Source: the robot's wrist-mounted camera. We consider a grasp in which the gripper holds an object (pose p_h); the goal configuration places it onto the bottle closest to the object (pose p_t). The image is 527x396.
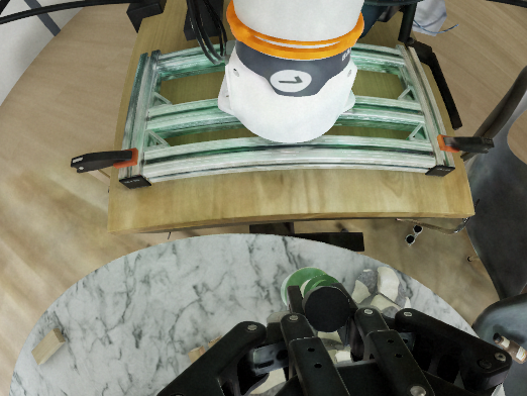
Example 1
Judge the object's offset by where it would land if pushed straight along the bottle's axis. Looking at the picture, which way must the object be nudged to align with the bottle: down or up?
Up

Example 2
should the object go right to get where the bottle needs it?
yes
